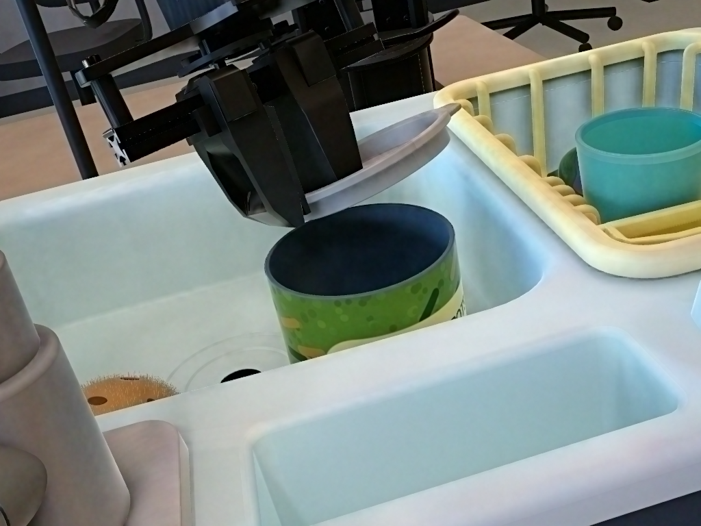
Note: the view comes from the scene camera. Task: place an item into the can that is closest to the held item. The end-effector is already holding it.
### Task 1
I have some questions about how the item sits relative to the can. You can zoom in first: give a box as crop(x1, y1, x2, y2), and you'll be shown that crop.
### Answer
crop(150, 120, 550, 520)
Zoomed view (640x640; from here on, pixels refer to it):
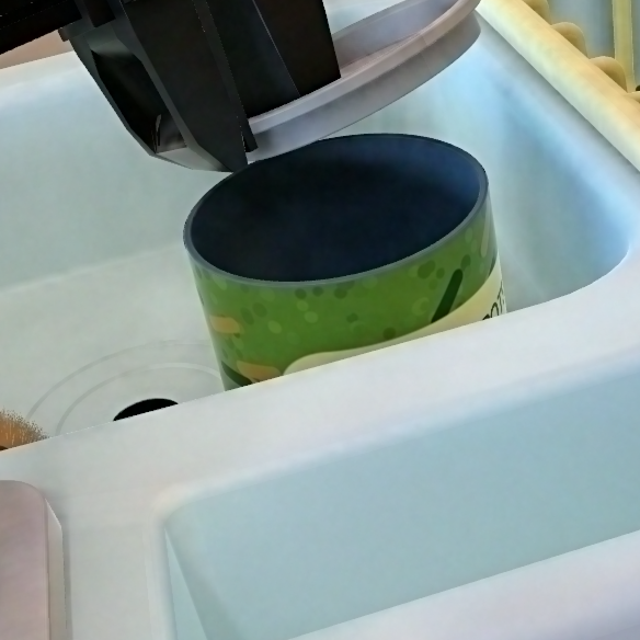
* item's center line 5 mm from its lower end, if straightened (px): [353, 71]
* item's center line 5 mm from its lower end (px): [346, 72]
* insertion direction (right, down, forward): [0.18, 0.86, 0.48]
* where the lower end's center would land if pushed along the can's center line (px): [367, 144]
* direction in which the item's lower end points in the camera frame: [0.46, 0.85, 0.26]
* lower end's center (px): [357, 92]
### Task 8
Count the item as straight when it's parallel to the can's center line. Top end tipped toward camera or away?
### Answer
away
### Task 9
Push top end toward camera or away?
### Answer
toward
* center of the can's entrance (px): [333, 201]
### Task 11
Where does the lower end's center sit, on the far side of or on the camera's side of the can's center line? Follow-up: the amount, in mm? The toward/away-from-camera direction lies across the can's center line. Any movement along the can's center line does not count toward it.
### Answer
far side, 24 mm
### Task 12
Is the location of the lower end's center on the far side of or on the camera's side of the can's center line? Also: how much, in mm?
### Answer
far side, 24 mm
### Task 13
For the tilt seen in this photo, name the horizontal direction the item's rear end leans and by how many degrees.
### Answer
Left, 16°
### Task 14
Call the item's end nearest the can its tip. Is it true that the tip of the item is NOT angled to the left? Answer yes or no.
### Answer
yes
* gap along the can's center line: 13 mm
